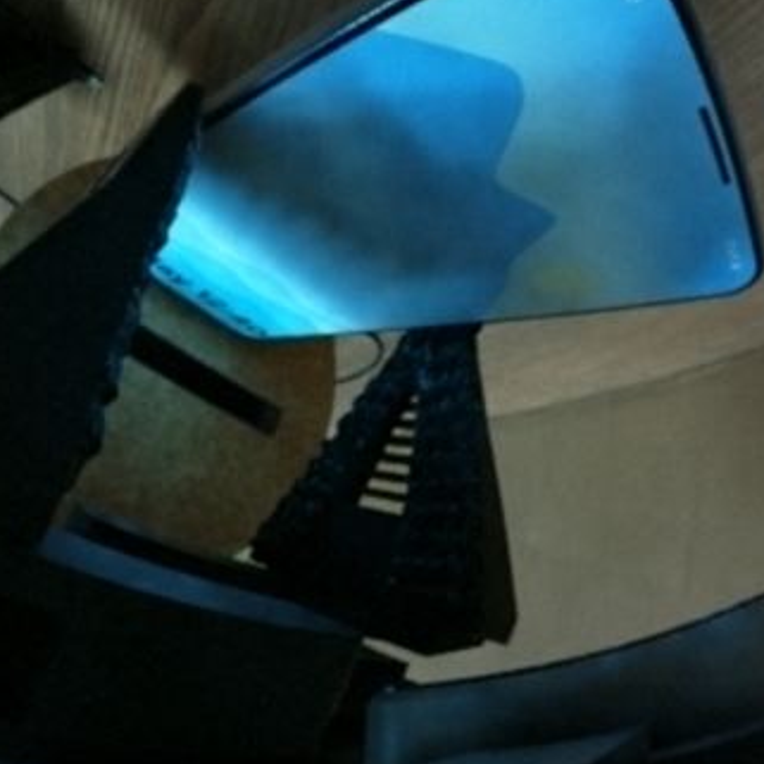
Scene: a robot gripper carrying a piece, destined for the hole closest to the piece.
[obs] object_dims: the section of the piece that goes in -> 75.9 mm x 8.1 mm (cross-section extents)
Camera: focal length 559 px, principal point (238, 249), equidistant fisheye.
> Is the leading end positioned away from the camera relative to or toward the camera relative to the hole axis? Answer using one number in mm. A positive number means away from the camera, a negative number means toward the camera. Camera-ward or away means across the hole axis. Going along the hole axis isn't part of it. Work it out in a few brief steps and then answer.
Leading end at (166, 273), hole at (179, 366)
Gap along the axis ≈ 2.5 mm
Pushed straight in, it lands at (163, 274)
Its miss has a component of 1.8 px toward the camera
Scale that way ≈ 2.67 px/mm
Offset = 1.8 / 2.67 = 0.7 mm
Final answer: -0.7
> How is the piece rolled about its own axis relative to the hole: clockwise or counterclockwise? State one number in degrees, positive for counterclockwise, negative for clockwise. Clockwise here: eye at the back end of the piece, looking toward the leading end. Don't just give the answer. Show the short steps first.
Across its leading end, its midline runs from (83, 214) to (241, 324)
Matched to the hole, that would run from (83, 214) to (241, 324)
So it's rolled about 0°
Final answer: 0
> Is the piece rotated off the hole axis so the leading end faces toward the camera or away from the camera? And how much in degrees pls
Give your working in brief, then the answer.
If it were straight, the piece would be seen about 29° from end-on
It's seen about 28° from end-on
Its back end leans 29 - 28 = 1° toward the camera, so its leading end points away from the camera
Final answer: 1° away
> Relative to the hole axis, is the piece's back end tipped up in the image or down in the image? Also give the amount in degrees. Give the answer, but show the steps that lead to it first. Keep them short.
Leading end at (166, 273)
50 mm back along its center line: (256, 248)
If it were straight, that would be at (260, 244)
The difference has a component of 3.9 px down in the image
At about 3.96 px/mm, that's 3.9 / 3.96 = 1.0 mm
Its back end leans asin(1.0 / 50) = 1° that way, so its leading end points up in the image
Final answer: 1° down
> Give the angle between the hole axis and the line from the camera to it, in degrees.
29
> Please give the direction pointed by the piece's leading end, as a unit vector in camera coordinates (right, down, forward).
[-0.56, 0.16, 0.82]
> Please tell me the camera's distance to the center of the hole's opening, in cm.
18.5 cm
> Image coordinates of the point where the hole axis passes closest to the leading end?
(183, 366)
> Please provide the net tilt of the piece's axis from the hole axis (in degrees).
2
